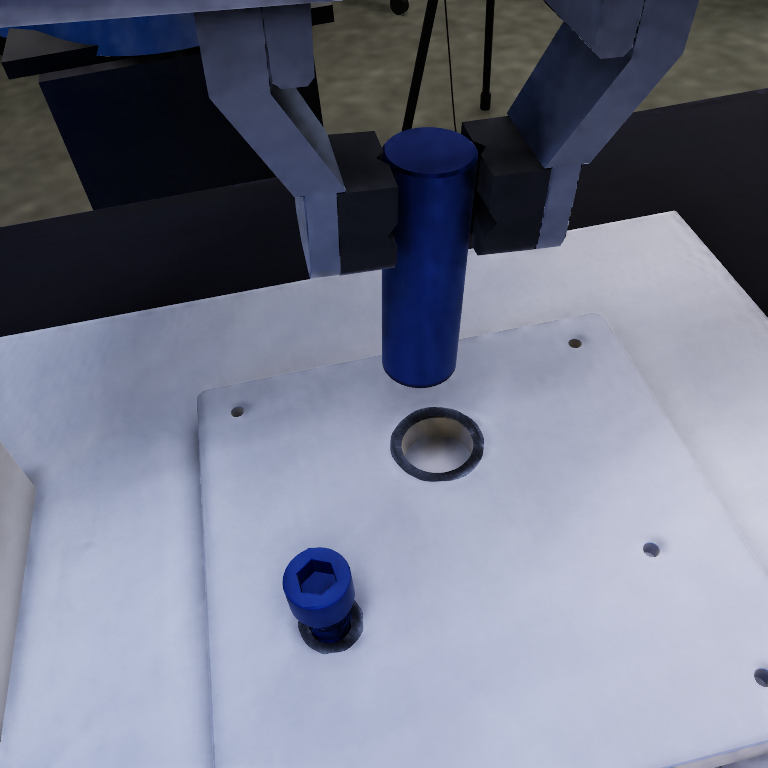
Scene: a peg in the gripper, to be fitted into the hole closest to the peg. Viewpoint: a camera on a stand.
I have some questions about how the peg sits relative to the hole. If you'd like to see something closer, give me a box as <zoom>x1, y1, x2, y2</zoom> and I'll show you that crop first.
<zoom>250, 180, 660, 590</zoom>
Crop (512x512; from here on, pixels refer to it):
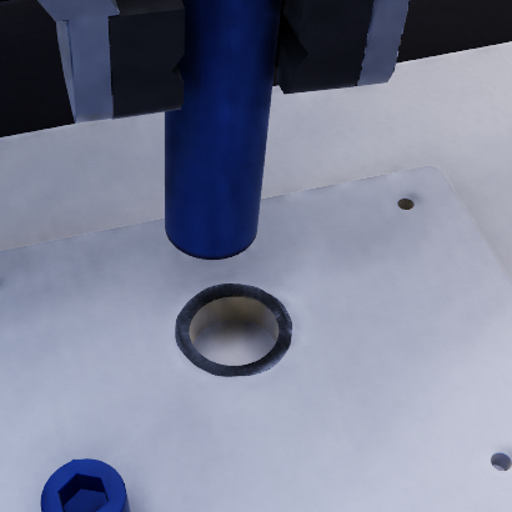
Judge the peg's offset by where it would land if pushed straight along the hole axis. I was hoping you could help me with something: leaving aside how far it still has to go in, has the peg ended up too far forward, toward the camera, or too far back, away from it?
back
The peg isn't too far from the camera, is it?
Yes, it is.
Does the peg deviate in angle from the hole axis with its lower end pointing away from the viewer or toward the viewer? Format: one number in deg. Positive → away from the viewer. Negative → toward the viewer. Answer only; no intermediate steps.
-0.4
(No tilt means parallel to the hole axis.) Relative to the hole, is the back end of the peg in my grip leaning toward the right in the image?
Yes
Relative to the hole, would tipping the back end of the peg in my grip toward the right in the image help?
No
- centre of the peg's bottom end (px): [211, 227]
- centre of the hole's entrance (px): [233, 328]
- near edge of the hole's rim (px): [235, 366]
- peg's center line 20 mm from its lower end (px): [215, 136]
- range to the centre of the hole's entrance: 17.4 cm
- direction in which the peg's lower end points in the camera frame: [0.00, 0.68, 0.74]
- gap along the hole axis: 0.0273 m
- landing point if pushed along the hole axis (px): [215, 326]
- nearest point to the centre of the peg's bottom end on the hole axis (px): [231, 229]
